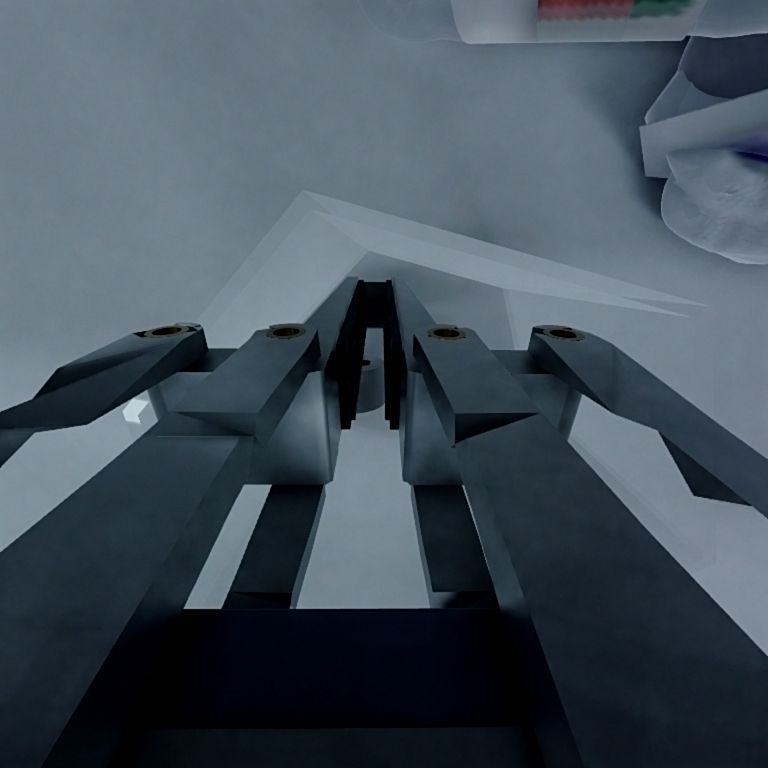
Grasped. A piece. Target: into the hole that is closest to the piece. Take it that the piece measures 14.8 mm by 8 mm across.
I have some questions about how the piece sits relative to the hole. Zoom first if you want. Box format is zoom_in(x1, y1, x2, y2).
zoom_in(310, 270, 440, 400)
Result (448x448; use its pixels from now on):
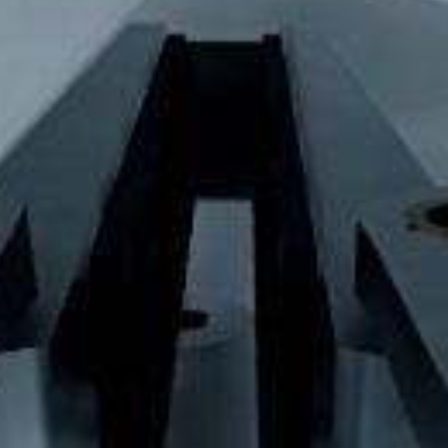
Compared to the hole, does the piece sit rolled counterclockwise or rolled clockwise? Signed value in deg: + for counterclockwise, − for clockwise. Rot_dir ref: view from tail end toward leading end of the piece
2
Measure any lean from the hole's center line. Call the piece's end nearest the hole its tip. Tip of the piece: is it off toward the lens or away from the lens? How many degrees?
Toward the lens, 11°
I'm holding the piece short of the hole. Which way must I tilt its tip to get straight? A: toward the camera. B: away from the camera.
B
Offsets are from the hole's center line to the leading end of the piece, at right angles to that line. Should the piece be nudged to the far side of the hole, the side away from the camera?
No
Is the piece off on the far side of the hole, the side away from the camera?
Yes
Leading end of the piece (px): (225, 203)
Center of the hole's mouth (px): (142, 319)
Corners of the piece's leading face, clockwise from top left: (163, 201), (285, 202), (283, 204), (167, 203)
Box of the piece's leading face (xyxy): [163, 201, 285, 204]
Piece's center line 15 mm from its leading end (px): (225, 76)
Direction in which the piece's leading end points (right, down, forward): [0.00, 0.99, 0.14]
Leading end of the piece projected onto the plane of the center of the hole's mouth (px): (226, 302)
